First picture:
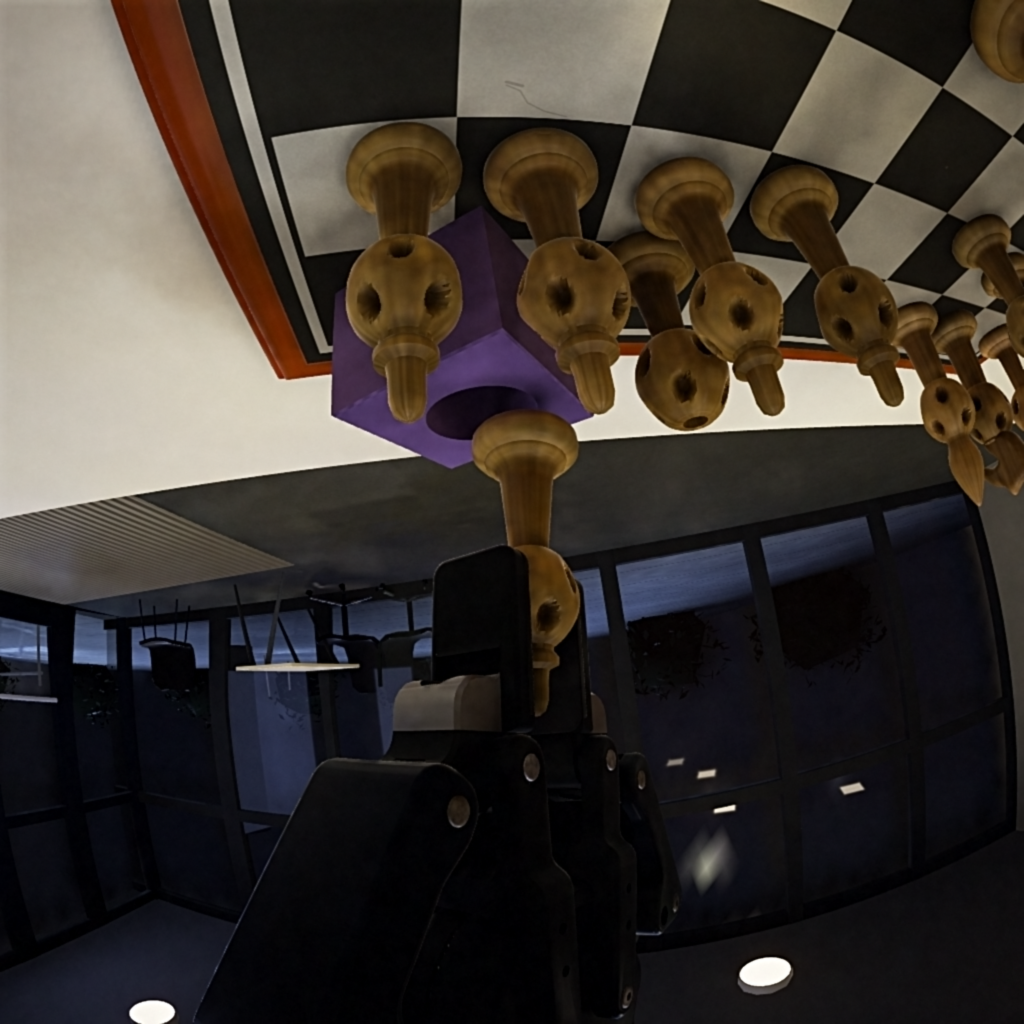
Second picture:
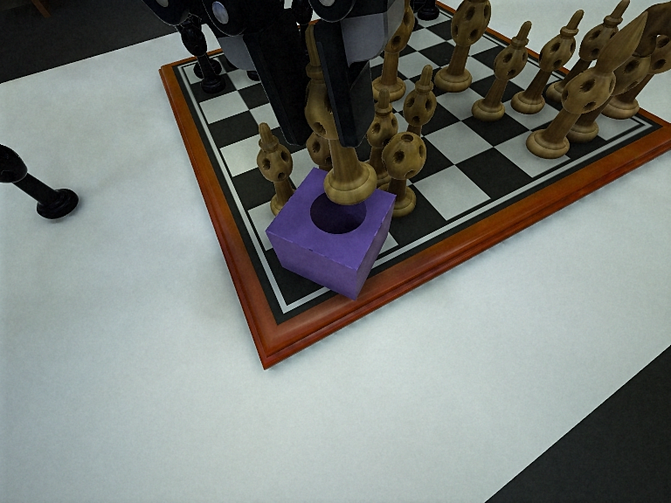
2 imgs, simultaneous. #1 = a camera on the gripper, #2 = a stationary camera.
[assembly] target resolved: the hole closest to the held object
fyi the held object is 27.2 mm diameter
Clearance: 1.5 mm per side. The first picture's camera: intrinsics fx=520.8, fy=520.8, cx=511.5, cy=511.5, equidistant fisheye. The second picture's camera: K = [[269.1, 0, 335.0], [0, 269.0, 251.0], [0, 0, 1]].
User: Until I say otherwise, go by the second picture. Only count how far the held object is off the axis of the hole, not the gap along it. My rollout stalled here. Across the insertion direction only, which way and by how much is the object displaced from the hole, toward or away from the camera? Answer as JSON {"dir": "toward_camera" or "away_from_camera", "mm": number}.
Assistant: {"dir": "away_from_camera", "mm": 7.6}

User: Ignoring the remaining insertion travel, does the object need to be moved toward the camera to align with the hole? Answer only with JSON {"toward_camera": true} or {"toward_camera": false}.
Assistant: {"toward_camera": true}

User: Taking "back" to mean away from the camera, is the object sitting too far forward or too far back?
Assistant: too far back

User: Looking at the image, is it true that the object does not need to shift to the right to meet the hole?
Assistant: Yes

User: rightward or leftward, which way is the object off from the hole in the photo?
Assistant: rightward

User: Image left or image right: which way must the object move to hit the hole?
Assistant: Image left

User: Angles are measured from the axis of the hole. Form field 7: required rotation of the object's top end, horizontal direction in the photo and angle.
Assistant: Right, 10.3°

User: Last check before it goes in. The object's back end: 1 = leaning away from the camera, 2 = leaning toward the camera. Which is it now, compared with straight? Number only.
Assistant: 1

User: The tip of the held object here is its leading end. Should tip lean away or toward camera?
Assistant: away

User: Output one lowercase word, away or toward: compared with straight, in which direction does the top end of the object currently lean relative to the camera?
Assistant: away
